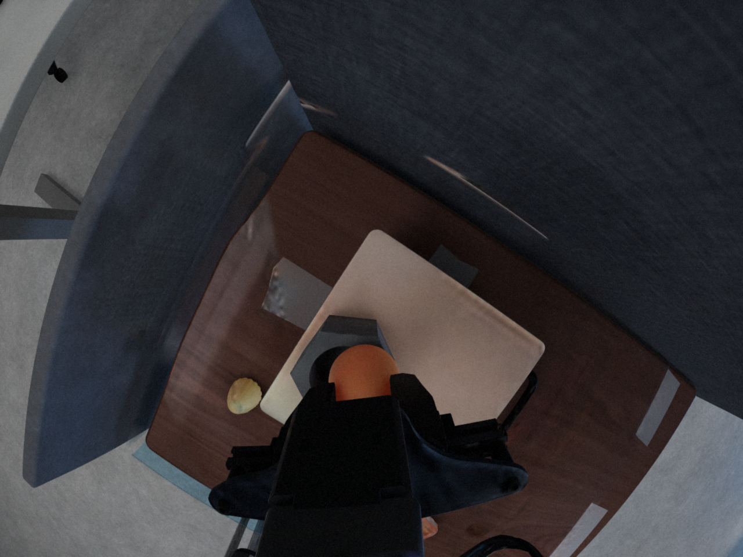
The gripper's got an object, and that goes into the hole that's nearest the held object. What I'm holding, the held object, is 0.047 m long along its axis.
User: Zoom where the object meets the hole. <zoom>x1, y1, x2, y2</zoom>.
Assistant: <zoom>280, 320, 470, 510</zoom>
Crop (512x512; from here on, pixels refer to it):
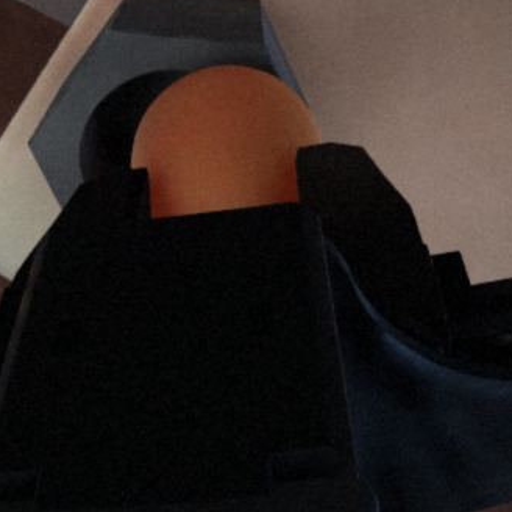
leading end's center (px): (229, 155)
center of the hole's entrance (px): (175, 162)
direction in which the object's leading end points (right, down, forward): [-0.01, -0.09, 1.00]
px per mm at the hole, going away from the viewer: 4.8
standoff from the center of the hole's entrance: 1.5 mm
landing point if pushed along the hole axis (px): (229, 152)
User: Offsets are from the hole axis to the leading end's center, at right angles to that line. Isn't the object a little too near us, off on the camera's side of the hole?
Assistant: Yes
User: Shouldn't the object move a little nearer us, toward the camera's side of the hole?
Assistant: No
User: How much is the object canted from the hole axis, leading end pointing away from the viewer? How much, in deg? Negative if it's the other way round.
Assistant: 0
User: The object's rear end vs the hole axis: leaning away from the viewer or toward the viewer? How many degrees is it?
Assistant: 0°
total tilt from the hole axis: 0°
